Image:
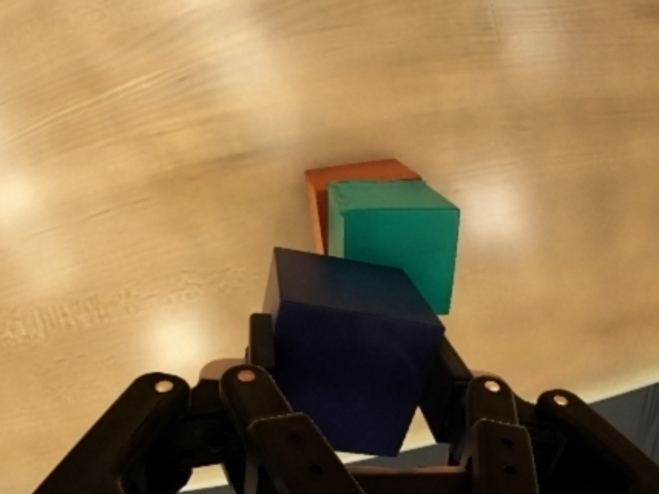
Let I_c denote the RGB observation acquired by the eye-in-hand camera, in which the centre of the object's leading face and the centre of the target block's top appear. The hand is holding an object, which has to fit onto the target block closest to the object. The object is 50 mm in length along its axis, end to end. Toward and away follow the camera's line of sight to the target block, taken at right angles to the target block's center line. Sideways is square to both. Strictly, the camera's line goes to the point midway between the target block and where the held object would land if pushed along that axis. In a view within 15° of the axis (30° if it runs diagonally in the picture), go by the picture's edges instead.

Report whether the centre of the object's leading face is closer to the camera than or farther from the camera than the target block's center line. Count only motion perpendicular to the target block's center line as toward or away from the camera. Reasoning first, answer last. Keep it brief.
Leading end at (326, 317), target block at (399, 265)
Gap along the axis ≈ 1.9 mm
Pushed straight on, it lands at (325, 315)
Its miss has a component of 15.8 px farther from the camera
Scale that way ≈ 2.37 px/mm
Offset = 15.8 / 2.37 = 6.7 mm
Final answer: Farther
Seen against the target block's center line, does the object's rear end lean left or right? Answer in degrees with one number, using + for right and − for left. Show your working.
Leading end at (326, 317)
50 mm back along its center line: (345, 389)
If it were straight, that would be at (345, 392)
The difference has a component of 1.9 px right
At about 3.31 px/mm, that's 1.9 / 3.31 = 0.6 mm
Its rear end leans asin(0.6 / 50) = 1° that way, so its leading end points left
Final answer: 1
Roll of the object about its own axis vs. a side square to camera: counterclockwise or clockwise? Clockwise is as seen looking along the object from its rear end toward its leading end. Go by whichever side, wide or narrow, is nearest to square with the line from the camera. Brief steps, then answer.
Across its leading end, its midline runs from (262, 307) to (386, 327)
Square to the camera, that would run from (264, 334) to (388, 300)
So it's rolled about 27° clockwise
Final answer: Clockwise
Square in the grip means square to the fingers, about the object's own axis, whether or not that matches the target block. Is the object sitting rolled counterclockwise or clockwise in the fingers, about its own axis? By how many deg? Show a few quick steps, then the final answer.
Across its leading end, its midline runs from (262, 307) to (386, 327)
Square in the fingers, that would run from (261, 313) to (388, 321)
So it's rolled about 6° clockwise
Final answer: Clockwise, 6 degrees
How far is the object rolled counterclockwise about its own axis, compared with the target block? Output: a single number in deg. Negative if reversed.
-12
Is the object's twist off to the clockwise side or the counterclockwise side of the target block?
clockwise
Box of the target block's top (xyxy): [338, 207, 461, 320]
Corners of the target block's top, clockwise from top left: (339, 208), (461, 207), (450, 316), (338, 320)
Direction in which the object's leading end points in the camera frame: [0.02, -0.47, 0.88]
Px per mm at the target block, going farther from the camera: 2.4
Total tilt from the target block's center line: 1 degree
